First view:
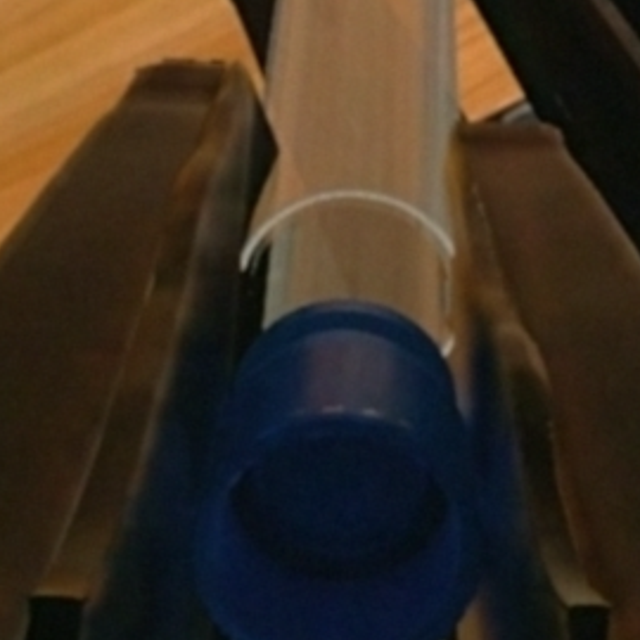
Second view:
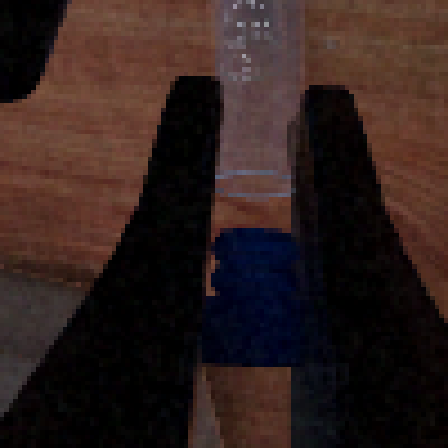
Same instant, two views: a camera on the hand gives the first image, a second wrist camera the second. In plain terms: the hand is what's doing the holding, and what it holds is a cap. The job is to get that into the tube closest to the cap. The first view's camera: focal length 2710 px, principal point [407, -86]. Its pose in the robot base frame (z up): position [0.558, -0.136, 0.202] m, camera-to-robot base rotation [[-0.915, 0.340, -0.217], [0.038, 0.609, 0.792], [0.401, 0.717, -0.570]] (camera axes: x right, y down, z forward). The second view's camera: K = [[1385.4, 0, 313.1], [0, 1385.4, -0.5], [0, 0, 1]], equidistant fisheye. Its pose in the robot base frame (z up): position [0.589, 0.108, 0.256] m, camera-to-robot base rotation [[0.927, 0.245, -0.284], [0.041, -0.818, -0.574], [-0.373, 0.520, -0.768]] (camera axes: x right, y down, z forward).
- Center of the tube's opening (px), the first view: [350, 296]
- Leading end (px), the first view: [345, 390]
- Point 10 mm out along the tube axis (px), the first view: [345, 396]
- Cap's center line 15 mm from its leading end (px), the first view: [337, 532]
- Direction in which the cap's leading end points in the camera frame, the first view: [0.00, -0.25, 0.97]
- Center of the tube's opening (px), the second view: [255, 186]
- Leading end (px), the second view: [255, 233]
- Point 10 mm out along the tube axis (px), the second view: [253, 261]
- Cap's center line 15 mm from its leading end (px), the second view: [251, 351]
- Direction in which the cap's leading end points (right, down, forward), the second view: [0.02, -0.96, 0.29]
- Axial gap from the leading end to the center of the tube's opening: 6.7 mm
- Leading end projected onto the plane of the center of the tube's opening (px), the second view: [256, 182]
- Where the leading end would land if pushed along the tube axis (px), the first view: [348, 324]
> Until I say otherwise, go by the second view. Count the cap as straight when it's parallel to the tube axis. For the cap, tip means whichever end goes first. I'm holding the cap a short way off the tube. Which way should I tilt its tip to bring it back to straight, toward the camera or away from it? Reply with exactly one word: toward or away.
away
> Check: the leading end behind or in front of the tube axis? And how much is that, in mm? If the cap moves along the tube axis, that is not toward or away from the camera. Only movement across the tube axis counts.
In front, 1.6 mm
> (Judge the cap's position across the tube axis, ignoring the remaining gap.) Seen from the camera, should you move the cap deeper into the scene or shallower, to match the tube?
Deeper
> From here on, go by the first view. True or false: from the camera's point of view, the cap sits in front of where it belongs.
False
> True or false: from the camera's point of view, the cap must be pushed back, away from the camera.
False
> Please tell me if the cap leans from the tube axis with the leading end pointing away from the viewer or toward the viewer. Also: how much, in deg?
Away, 6°
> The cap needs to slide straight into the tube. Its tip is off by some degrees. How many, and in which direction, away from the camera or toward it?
6 degrees, away from the camera.
